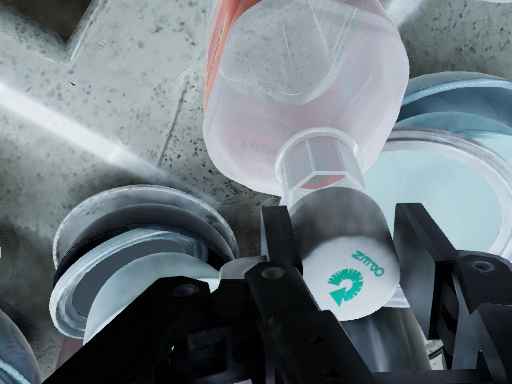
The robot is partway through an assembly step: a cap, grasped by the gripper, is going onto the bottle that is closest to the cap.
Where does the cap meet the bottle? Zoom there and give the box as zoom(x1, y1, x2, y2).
zoom(210, 70, 440, 300)
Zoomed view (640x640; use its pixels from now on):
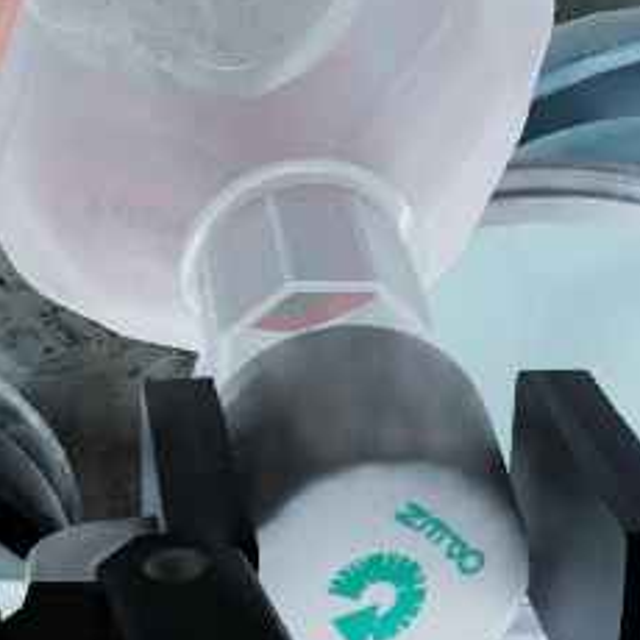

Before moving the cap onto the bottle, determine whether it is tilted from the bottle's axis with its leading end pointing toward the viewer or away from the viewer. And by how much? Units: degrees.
8 deg away

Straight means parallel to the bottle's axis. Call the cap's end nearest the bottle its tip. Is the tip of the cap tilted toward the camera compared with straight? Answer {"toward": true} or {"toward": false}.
{"toward": false}

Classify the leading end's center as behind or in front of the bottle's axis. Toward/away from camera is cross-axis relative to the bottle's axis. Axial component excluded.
In front

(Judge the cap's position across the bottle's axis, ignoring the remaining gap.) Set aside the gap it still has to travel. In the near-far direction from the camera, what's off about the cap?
It's too near the camera.

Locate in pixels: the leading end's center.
(341, 454)

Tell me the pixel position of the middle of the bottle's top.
(323, 370)

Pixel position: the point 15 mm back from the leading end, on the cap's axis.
(363, 535)

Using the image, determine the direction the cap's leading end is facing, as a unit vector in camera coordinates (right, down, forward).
[-0.04, -0.48, 0.87]

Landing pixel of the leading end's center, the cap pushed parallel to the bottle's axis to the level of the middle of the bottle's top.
(314, 343)
